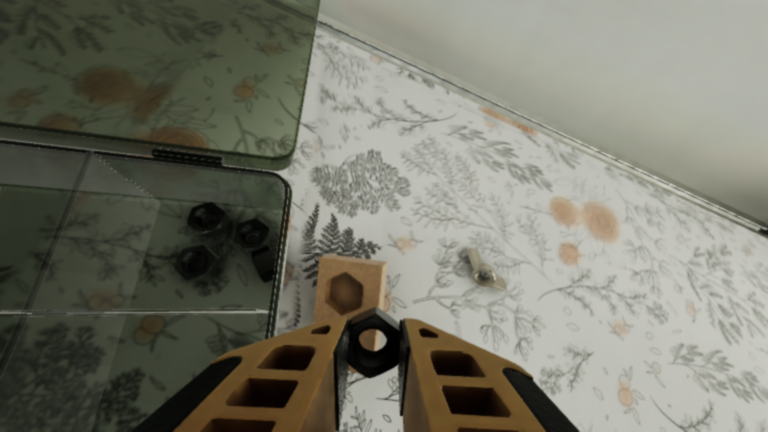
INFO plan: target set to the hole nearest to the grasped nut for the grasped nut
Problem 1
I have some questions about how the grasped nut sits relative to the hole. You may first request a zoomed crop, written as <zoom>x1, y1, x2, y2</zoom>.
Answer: <zoom>290, 170, 540, 420</zoom>
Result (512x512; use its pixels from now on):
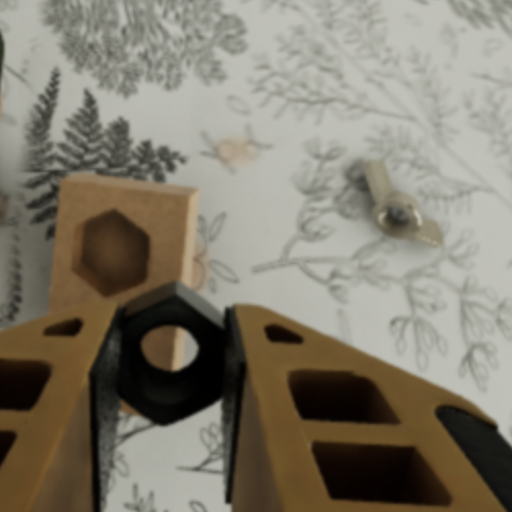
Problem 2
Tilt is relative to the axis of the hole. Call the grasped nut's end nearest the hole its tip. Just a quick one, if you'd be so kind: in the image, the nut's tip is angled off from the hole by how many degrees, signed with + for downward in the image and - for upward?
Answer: +5°
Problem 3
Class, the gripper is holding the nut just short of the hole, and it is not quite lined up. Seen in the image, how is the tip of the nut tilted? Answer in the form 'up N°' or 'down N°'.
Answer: down 5°
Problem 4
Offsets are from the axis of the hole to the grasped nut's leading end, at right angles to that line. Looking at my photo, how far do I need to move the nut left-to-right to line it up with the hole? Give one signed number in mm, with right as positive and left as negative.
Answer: -23.5 mm
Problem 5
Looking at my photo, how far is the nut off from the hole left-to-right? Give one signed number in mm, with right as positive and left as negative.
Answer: +23.5 mm
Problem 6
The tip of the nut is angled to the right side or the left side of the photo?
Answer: It is angled to the left side.
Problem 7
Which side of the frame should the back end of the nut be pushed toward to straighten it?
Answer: Left
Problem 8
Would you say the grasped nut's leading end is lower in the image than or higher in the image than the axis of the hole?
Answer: lower
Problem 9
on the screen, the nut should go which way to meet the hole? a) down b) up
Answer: b
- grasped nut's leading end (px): [170, 337]
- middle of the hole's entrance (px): [110, 253]
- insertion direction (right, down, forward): [0.19, 0.01, 0.98]
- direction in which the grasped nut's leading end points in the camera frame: [-0.01, 0.09, 1.00]
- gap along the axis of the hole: 35.7 mm
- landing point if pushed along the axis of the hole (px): [205, 273]
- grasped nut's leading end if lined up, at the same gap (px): [42, 307]
